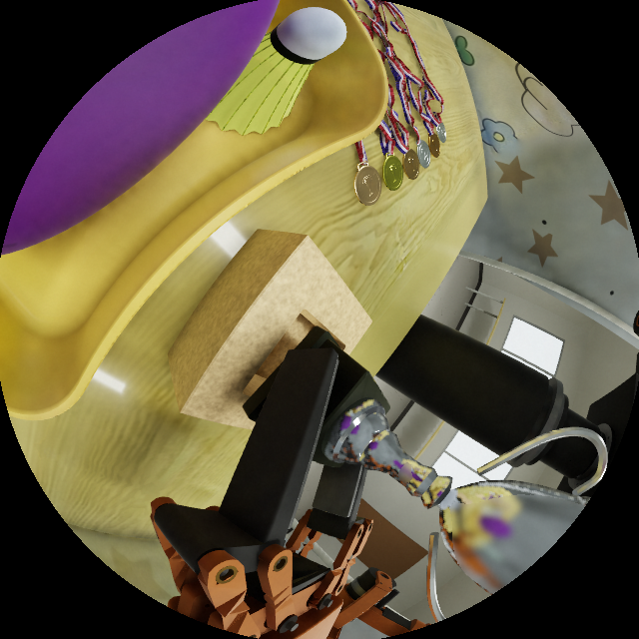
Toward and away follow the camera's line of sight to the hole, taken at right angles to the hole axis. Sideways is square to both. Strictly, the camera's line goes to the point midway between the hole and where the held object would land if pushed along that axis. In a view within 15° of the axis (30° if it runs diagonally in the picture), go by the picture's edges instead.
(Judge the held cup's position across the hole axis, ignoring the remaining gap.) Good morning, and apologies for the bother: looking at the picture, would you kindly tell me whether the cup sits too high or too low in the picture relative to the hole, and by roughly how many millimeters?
Too low, by 6.4 mm

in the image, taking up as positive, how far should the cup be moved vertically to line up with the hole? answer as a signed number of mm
+6.4 mm

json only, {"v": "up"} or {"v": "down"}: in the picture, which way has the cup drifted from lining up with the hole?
{"v": "down"}

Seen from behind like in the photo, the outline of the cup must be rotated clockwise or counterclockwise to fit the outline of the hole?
counterclockwise

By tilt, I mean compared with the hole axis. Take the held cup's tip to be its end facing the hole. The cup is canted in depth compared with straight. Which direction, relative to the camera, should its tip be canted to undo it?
Toward the camera

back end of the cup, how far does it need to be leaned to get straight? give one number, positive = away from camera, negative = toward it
+5°

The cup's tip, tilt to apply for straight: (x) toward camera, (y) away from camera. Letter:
x

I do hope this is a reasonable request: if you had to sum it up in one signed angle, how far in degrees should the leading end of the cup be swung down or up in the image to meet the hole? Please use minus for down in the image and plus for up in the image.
+2°
